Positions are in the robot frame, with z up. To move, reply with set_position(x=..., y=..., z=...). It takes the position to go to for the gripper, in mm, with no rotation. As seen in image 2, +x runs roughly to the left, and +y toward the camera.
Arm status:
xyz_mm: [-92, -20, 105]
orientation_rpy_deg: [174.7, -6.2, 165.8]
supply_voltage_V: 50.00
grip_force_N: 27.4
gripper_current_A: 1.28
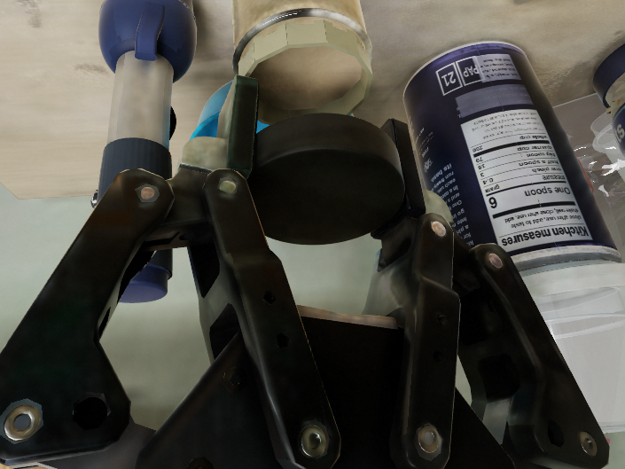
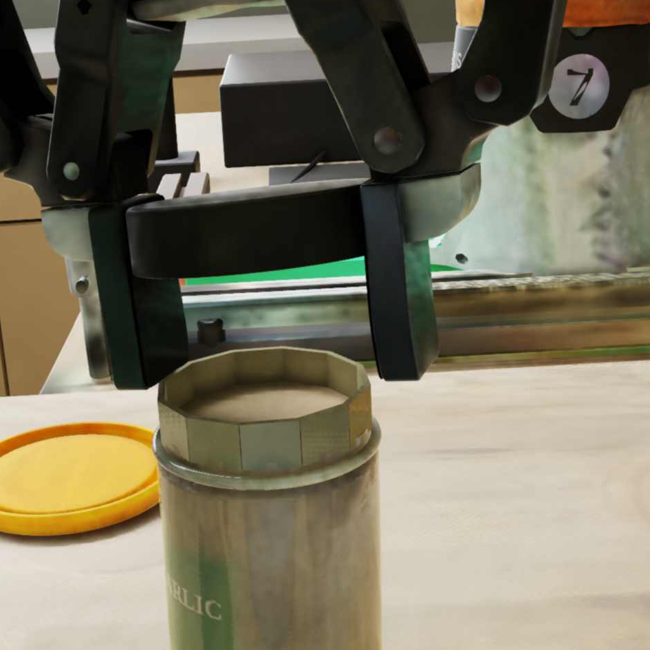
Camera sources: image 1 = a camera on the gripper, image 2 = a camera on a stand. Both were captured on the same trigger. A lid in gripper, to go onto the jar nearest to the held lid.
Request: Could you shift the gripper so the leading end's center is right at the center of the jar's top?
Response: set_position(x=-90, y=-25, z=78)
